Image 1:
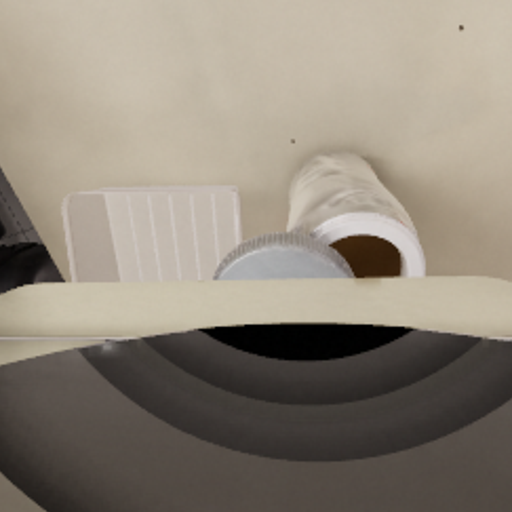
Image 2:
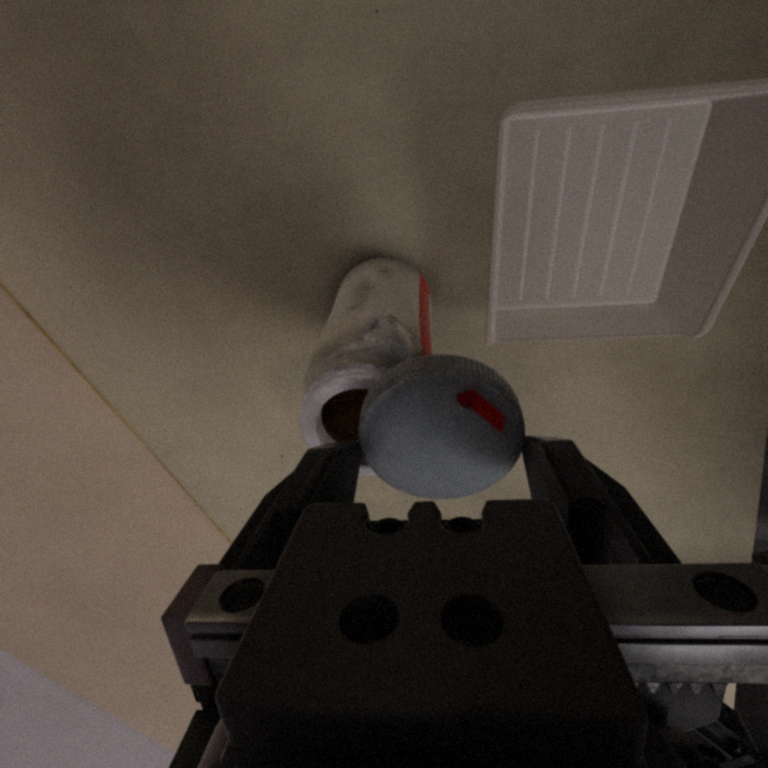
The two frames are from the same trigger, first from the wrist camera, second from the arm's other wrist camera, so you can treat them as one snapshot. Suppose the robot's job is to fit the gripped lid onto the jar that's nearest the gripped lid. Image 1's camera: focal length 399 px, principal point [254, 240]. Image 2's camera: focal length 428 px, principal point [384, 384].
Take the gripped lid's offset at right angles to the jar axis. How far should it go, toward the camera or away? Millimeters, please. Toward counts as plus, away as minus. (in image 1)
+2.5 mm
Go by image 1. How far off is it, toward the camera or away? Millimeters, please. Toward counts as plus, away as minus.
-2.5 mm
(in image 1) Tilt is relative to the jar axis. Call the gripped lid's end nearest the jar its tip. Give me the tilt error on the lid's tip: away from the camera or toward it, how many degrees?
Toward the camera, 3°
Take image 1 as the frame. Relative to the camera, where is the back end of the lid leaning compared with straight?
Away from the camera
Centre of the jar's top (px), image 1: [358, 279]
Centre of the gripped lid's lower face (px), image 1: [283, 297]
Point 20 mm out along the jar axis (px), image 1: [368, 311]
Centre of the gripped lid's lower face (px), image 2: [439, 424]
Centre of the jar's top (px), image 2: [362, 431]
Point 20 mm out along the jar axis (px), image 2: [355, 474]
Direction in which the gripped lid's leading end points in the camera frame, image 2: [0.08, -0.52, 0.85]
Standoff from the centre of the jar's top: 3.5 mm
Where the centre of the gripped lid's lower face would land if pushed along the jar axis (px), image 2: [438, 417]
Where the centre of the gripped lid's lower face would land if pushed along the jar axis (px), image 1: [283, 292]
